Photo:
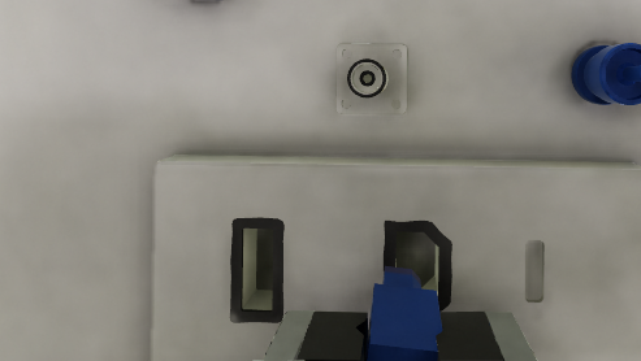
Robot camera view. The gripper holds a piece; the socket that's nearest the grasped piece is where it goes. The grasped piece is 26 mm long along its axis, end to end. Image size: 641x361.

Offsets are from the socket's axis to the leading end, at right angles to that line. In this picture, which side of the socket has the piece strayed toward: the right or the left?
It has strayed toward the left.
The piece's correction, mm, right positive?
4.4 mm
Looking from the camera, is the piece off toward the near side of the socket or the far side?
Far side
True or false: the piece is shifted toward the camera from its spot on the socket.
False
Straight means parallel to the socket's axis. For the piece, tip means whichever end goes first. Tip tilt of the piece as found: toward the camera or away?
As found, the tip is tilted 8° toward the camera.
